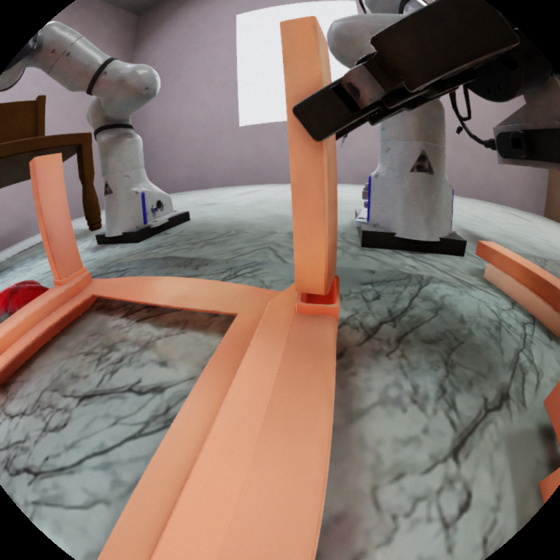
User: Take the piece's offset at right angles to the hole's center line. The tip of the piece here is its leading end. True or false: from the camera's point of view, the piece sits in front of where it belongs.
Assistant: False
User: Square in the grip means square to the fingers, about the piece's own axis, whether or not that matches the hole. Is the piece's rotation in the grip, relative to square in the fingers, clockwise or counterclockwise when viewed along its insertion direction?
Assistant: Clockwise
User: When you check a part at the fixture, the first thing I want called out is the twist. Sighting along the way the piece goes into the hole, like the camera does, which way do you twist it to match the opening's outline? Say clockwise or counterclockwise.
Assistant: counterclockwise
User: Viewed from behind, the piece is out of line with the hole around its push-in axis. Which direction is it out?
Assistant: Clockwise
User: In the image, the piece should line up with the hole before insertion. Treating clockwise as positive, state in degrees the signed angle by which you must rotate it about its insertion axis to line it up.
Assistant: -9°
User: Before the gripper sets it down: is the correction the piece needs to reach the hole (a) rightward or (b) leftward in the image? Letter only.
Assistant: a
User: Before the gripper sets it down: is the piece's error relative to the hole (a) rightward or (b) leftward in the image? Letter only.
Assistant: b
